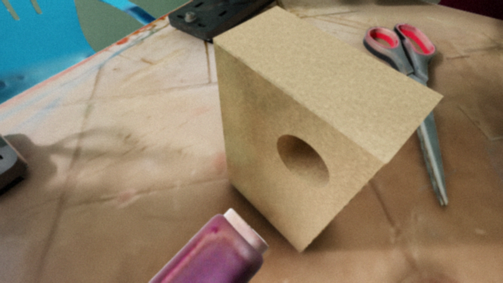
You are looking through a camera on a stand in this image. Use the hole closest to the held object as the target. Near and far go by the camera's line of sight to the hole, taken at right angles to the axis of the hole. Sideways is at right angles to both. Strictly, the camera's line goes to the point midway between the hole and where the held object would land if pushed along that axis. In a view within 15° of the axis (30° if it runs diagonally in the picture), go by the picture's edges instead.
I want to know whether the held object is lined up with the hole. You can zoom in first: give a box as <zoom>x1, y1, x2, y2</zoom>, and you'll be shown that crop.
<zoom>180, 3, 460, 283</zoom>
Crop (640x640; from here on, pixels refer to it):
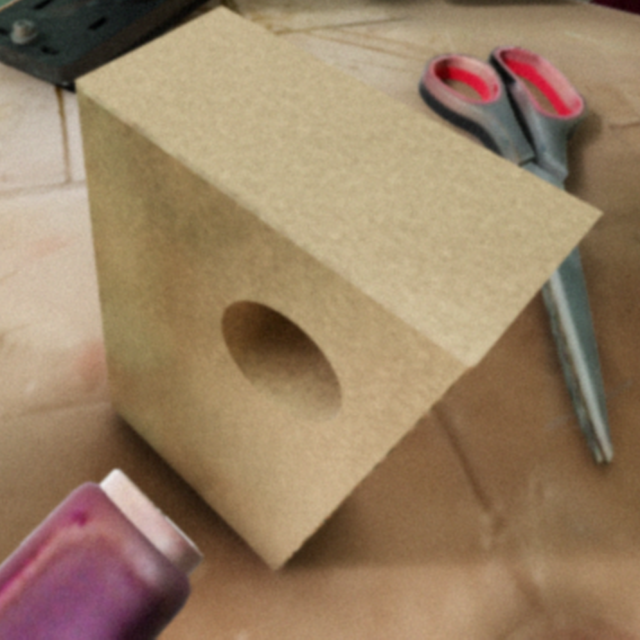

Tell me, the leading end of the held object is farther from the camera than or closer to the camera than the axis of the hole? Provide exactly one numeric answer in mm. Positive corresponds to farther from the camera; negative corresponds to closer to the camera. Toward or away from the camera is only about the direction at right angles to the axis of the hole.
-4

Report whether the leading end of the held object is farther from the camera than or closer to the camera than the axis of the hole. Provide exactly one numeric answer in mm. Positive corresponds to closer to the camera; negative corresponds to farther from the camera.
4

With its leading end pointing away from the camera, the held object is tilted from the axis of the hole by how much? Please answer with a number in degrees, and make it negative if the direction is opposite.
-12

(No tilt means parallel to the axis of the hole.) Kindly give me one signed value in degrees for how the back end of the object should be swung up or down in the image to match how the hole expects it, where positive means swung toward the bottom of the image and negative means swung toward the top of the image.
-3°

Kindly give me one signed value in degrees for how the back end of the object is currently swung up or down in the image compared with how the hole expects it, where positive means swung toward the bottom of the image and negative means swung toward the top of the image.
+3°
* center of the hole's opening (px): (277, 363)
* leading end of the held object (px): (160, 511)
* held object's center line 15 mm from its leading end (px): (77, 601)
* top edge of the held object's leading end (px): (117, 466)
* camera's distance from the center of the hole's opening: 9.5 cm
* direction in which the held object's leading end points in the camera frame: [0.70, -0.68, 0.23]
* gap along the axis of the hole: 31 mm
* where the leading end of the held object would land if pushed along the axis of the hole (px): (304, 370)
